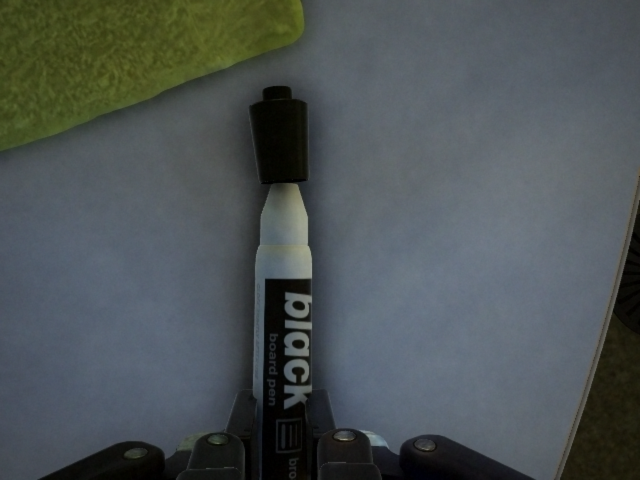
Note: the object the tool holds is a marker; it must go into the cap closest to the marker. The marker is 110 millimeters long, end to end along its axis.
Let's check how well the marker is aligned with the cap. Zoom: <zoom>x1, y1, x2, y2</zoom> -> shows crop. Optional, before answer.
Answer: <zoom>180, 160, 350, 330</zoom>
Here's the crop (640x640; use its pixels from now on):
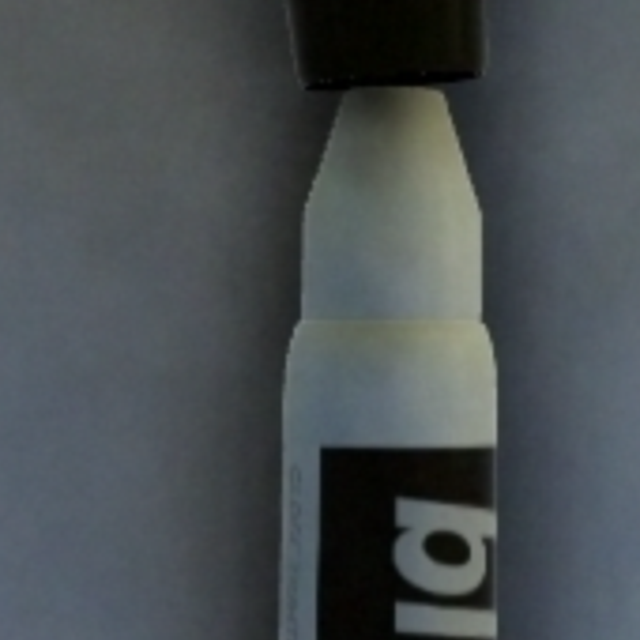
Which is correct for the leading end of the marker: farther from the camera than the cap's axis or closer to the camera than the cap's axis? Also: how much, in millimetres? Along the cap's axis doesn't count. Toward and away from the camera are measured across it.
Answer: Can't tell exactly from this view: probably between 11.0 mm closer and 4.0 mm farther. I'd look again from closer, or from another side.
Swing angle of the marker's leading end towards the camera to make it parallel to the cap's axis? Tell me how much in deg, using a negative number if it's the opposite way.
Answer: 4
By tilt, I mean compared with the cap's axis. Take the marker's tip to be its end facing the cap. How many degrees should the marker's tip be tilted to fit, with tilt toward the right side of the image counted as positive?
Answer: -5°
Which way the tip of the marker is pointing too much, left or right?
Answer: It points too much to the right.
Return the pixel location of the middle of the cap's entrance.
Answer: [392, 78]
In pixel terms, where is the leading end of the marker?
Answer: [394, 93]
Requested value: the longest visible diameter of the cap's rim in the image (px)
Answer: 182 px
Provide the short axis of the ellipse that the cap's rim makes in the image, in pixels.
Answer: 15 px
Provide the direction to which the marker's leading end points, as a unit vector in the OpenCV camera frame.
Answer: [0.01, -1.00, 0.04]
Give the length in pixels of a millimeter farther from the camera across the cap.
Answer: 1.0
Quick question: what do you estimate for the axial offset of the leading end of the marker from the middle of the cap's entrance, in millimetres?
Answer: 1.1 mm
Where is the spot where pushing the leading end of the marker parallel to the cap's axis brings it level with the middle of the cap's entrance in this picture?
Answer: [392, 80]
